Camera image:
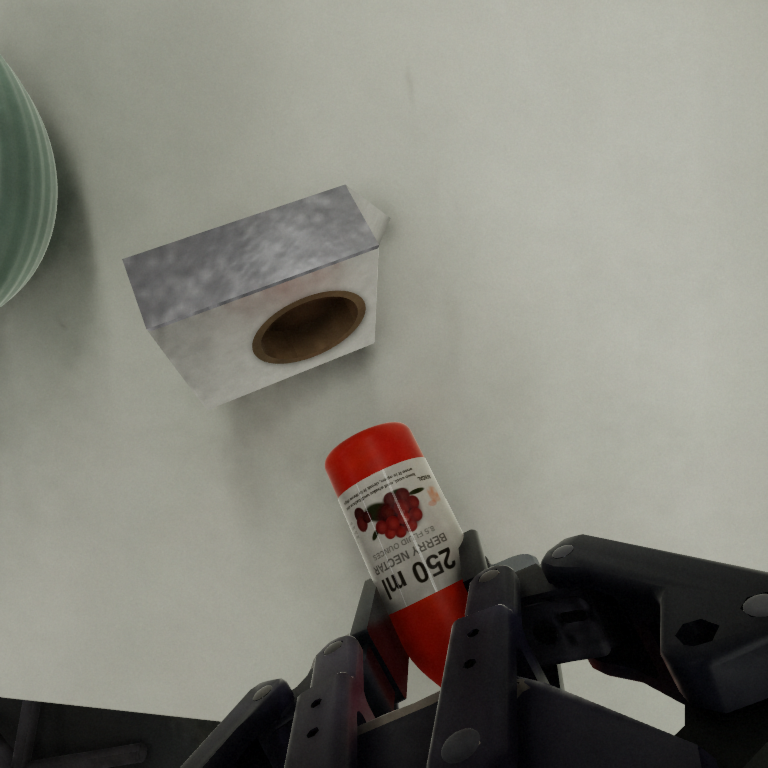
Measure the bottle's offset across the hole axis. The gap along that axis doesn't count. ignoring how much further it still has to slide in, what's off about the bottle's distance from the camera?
it's too far
